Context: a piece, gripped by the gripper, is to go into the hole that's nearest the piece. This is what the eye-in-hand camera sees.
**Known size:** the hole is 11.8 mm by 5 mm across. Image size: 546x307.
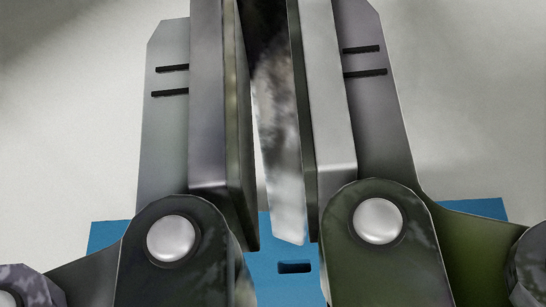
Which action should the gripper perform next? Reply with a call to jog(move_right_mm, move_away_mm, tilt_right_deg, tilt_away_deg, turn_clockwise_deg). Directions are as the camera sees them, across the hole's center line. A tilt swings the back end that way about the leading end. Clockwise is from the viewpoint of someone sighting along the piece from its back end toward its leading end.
jog(0.1, 0.4, -1, -1, -24)
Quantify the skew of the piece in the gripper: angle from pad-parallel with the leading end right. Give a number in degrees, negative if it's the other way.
-1
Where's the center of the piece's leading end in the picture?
(289, 236)
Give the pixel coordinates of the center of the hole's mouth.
(294, 266)
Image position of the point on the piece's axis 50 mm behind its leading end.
(279, 146)
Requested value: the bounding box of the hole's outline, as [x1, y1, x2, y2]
[277, 258, 311, 274]
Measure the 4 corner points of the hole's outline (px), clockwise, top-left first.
(277, 260), (310, 258), (311, 272), (277, 274)
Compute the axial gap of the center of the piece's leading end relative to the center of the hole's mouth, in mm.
28 mm
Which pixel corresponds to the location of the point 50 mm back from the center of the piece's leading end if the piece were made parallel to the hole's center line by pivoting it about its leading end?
(277, 149)
